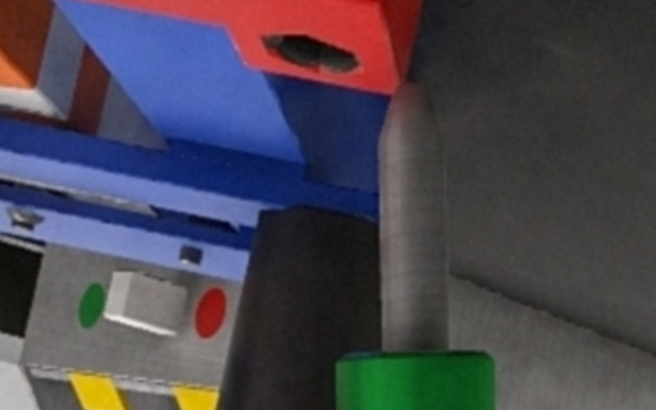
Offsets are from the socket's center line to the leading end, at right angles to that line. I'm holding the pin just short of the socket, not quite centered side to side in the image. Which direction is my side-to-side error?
Rightward.

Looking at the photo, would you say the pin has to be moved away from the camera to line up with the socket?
Yes

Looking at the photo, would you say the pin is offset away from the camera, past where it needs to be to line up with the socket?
No

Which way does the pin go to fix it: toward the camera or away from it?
Away from the camera, 7 mm.

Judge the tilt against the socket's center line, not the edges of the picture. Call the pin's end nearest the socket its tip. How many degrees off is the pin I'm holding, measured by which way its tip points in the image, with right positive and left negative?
-14°

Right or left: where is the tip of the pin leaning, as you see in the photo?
left

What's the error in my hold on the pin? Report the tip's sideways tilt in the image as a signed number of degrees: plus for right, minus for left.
-14°

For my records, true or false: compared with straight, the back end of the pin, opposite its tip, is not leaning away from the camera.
False

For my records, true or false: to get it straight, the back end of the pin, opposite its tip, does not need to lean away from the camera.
True
